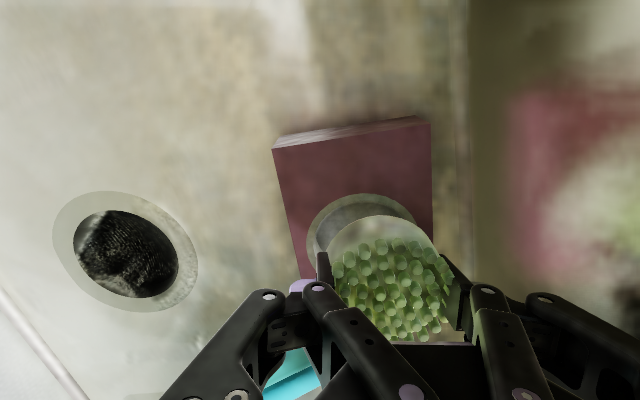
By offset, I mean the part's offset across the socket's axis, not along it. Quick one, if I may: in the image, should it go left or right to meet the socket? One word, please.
left
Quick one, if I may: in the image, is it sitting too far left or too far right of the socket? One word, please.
right
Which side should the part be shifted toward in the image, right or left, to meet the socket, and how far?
Left, 7 mm
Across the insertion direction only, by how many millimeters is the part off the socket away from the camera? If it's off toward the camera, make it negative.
-3 mm
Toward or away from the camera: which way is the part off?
Toward the camera
